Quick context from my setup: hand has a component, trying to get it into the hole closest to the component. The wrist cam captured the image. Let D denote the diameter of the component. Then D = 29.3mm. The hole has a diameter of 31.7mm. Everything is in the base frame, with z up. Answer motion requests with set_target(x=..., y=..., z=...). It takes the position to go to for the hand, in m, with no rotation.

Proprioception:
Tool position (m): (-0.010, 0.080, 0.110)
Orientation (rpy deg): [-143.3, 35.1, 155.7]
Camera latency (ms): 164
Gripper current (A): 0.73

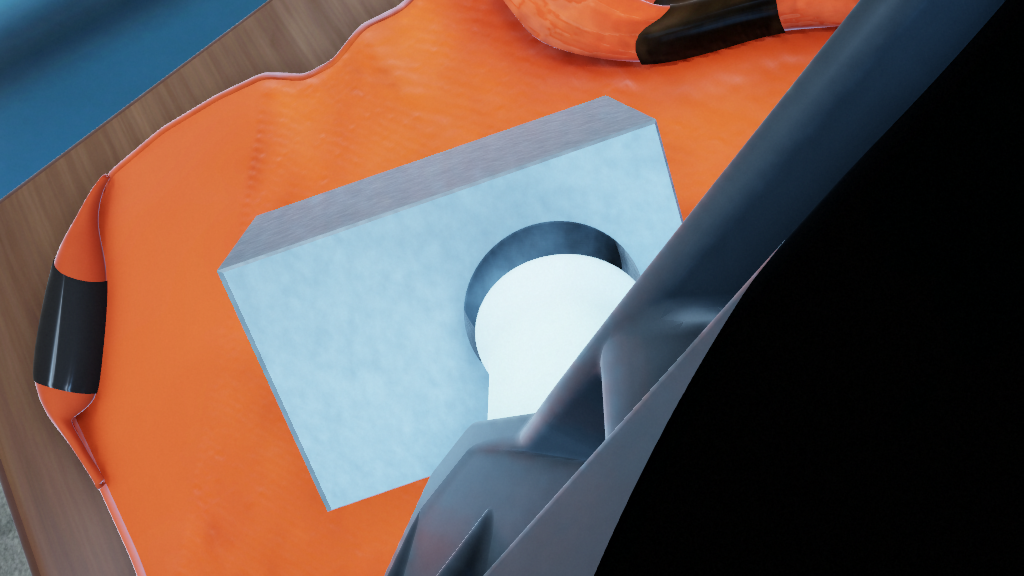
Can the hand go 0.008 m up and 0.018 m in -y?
set_target(x=-0.010, y=0.062, z=0.118)
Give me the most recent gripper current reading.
0.73 A
